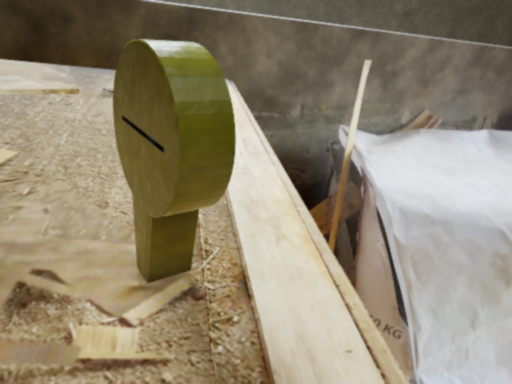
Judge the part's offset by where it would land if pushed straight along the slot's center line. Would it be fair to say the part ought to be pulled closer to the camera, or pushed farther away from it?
pushed

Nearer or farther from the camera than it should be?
nearer

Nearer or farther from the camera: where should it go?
farther

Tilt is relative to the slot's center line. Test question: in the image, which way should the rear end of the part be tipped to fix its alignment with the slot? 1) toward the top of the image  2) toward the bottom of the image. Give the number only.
2

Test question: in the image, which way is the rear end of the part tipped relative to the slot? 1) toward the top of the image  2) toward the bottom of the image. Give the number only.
1

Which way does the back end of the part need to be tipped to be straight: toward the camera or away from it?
The back end needs to be tipped toward the camera.

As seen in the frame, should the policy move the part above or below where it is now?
Below

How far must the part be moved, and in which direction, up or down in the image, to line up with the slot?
30.0 mm down
